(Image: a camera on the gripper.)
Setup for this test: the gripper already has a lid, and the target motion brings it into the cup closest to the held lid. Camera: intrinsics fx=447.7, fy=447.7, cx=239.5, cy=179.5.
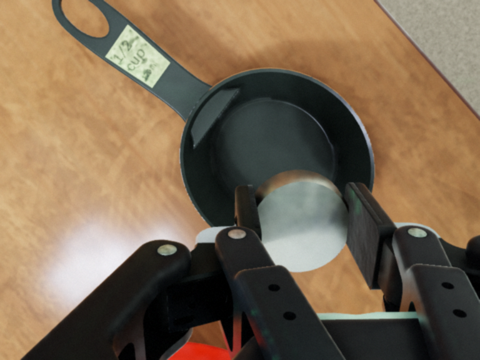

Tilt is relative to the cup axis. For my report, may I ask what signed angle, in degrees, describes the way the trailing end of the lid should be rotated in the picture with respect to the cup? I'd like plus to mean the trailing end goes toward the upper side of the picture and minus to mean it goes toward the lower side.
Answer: +11°
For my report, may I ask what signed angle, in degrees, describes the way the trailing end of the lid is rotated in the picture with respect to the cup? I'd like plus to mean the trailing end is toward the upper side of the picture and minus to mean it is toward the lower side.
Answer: -11°
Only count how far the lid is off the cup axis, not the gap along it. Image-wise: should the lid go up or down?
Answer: Up
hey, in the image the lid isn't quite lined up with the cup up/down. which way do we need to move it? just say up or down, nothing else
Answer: up
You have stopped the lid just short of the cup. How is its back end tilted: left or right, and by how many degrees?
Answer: Right, 5°
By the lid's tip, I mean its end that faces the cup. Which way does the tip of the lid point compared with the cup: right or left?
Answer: Left
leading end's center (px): (296, 216)
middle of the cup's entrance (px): (276, 165)
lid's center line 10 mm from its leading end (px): (300, 227)
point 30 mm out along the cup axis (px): (279, 173)
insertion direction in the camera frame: [0.04, -0.14, 0.99]
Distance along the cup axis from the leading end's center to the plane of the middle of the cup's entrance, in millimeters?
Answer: Unclear when looking along the axis: probably 21 to 42 mm. A side view would help.
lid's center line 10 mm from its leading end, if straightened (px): (298, 222)
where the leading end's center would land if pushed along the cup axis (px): (290, 201)
